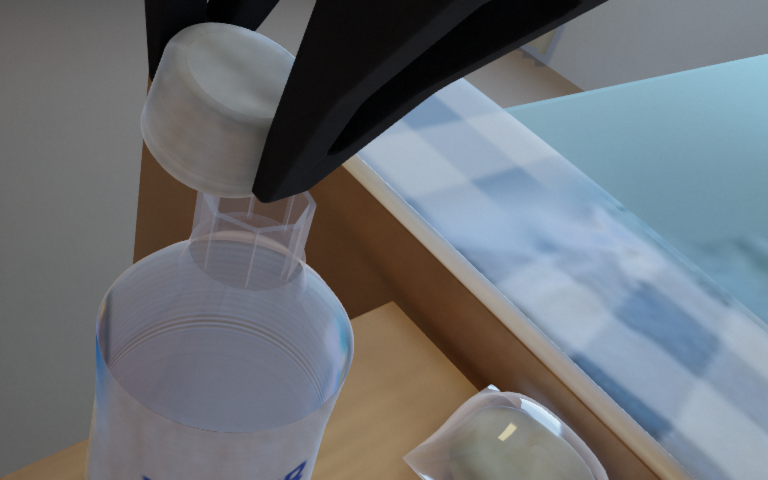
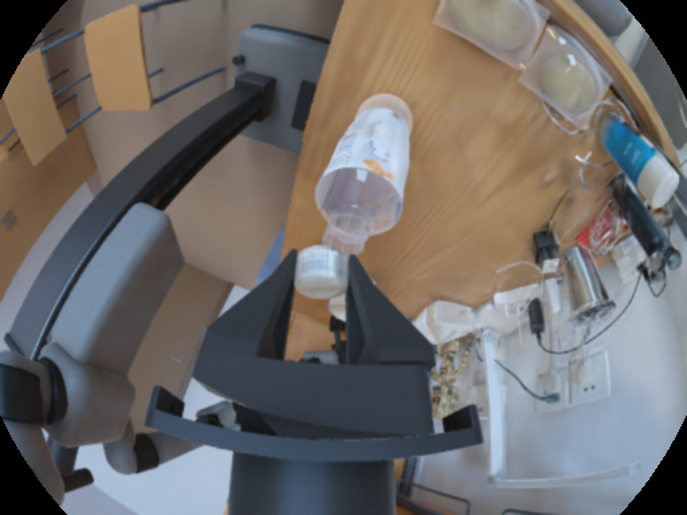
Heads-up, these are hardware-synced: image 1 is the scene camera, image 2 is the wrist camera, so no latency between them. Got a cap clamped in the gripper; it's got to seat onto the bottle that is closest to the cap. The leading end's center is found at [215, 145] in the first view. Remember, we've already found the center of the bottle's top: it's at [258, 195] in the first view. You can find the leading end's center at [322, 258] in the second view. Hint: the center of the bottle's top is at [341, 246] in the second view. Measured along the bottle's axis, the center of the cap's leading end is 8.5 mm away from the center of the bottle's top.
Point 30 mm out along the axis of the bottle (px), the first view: [286, 64]
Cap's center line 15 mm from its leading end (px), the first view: [239, 91]
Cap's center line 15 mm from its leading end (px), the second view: [321, 281]
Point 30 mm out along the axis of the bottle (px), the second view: [327, 290]
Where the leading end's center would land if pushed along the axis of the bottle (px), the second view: [326, 247]
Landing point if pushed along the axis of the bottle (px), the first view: [209, 180]
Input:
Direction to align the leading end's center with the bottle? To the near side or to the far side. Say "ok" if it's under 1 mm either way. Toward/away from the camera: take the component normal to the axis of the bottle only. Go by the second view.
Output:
Near side
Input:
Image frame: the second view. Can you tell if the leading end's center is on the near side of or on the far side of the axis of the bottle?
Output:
Far side
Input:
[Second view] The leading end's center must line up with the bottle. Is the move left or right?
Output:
Right
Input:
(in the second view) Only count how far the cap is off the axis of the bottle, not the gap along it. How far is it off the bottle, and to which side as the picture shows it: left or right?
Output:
8.2 mm to the left
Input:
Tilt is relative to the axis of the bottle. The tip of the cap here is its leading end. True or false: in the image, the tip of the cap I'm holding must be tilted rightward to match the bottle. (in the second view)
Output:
True
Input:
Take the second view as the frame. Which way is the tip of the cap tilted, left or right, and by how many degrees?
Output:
Left, 15 degrees
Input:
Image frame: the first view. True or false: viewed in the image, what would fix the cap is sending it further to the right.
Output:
True
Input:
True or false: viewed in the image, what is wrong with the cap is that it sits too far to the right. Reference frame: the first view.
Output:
False
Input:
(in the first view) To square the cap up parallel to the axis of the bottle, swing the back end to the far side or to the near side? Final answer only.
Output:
Far side
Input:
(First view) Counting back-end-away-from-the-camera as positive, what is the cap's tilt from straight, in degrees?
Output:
-10 degrees
